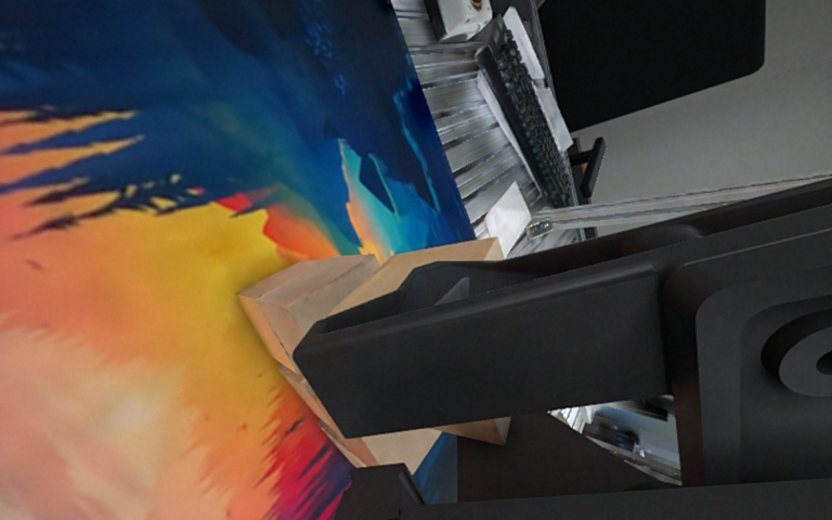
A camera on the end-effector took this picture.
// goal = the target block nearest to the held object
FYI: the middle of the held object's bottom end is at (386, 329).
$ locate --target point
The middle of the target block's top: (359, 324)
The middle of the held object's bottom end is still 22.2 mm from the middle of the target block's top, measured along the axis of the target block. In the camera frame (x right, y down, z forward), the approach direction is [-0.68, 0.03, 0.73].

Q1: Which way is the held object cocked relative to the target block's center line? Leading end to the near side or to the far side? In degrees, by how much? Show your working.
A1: Leading end at (386, 329)
10 mm back along its center line: (402, 329)
If it were straight, that would be at (399, 332)
The difference has a component of 2.7 px to the far side
At about 1.54 px/mm, that's 2.7 / 1.54 = 1.8 mm
Its rear end leans asin(1.8 / 10) = 10° that way, so its leading end points to the near side
Answer: near side, 10°
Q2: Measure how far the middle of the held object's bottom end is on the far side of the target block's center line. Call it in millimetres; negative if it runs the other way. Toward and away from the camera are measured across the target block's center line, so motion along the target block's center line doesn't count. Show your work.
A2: Leading end at (386, 329), target block at (359, 324)
Gap along the axis ≈ 22.2 mm
Pushed straight on, it lands at (363, 323)
Its miss has a component of 3.4 px to the far side
Scale that way ≈ 1.48 px/mm
Offset = 3.4 / 1.48 = 2.3 mm
Answer: 2.3
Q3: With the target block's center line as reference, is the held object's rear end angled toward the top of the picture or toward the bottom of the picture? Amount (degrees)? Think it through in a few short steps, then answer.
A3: Leading end at (386, 329)
10 mm back along its center line: (402, 329)
If it were straight, that would be at (399, 332)
The difference has a component of 3.6 px toward the top of the picture
At about 2.1 px/mm, that's 3.6 / 2.1 = 1.7 mm
Its rear end leans asin(1.7 / 10) = 10° that way, so its leading end points toward the bottom of the picture
Answer: up, 10°
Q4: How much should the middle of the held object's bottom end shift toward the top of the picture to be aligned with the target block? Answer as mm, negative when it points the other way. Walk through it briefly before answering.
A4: Leading end at (386, 329), target block at (359, 324)
Gap along the axis ≈ 22.2 mm
Pushed straight on, it lands at (363, 323)
Its miss has a component of 1.1 px toward the top of the picture
Scale that way ≈ 1.82 px/mm
Offset = 1.1 / 1.82 = 0.6 mm
Answer: -0.6
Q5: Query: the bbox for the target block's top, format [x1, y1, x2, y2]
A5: [286, 252, 412, 402]
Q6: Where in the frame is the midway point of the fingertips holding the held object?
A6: (449, 322)
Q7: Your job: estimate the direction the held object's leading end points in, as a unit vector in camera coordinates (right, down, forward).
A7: [-0.82, 0.13, 0.56]
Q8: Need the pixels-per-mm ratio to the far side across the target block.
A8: 1.5
